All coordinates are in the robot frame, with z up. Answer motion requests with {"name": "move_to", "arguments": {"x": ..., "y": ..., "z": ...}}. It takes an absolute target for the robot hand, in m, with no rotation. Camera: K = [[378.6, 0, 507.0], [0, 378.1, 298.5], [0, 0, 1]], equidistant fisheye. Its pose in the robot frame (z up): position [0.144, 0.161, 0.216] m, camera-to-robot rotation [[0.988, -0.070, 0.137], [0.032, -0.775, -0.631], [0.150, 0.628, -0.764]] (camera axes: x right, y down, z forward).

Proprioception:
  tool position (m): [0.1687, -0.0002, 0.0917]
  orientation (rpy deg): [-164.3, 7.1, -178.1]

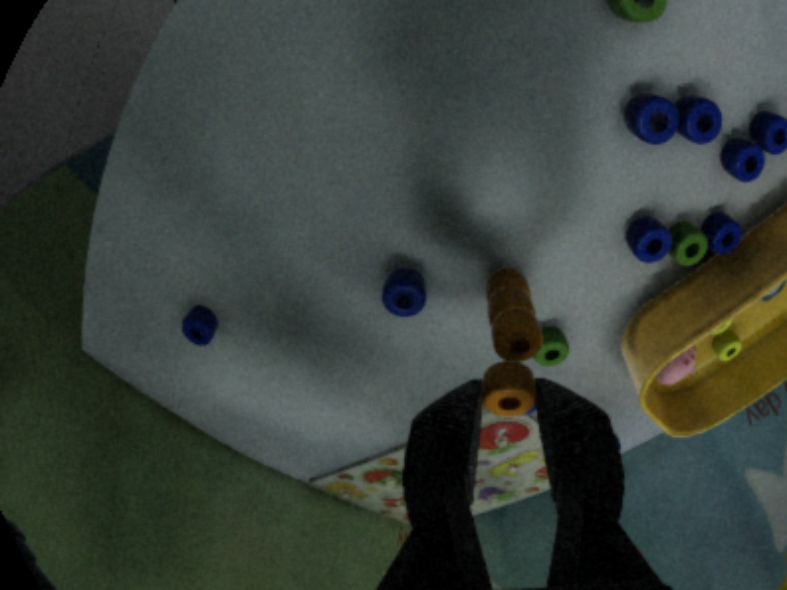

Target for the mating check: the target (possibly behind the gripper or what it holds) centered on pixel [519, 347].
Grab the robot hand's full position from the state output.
[0.1687, -0.0002, 0.0917]

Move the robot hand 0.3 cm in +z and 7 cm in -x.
{"name": "move_to", "arguments": {"x": 0.0987, "y": -0.0002, "z": 0.0947}}
